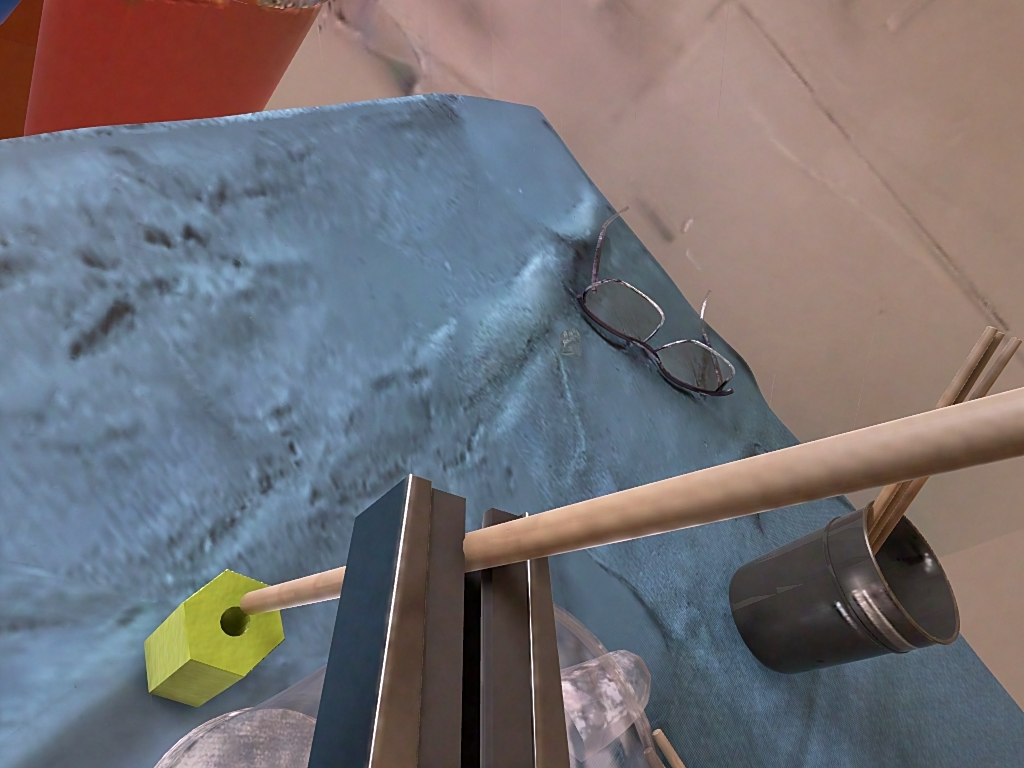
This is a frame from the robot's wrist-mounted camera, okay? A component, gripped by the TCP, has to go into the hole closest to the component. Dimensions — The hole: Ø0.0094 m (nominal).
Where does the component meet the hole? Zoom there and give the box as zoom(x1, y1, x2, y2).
zoom(200, 550, 320, 670)
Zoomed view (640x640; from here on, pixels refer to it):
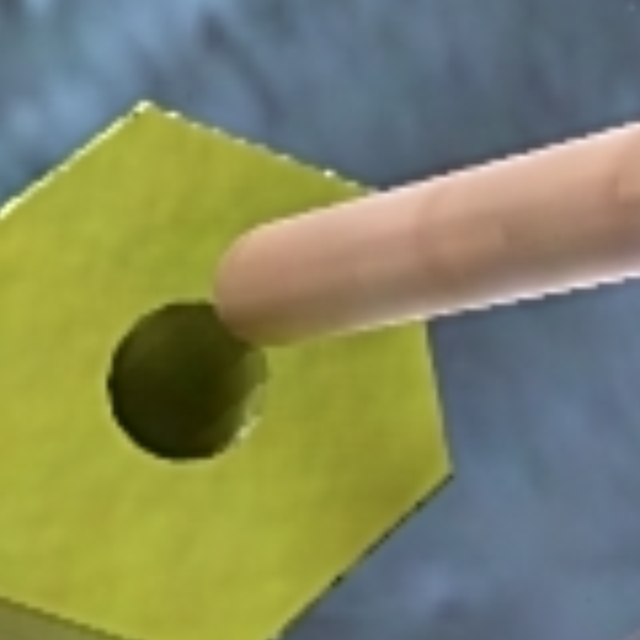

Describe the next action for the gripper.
Tilt the component's back end 12.1° up in the image, pivoting on its leading end. Shift the component 1.5 mm left and 3.9 mm down in the image. Then push it straight in.

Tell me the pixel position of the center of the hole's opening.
(189, 380)

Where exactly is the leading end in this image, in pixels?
(270, 286)

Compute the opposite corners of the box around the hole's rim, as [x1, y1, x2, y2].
[108, 301, 268, 461]

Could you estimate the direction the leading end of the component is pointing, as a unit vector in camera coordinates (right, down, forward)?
[-0.59, 0.31, 0.75]

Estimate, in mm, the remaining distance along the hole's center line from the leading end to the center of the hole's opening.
6.9 mm

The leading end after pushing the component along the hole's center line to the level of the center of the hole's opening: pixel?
(230, 319)
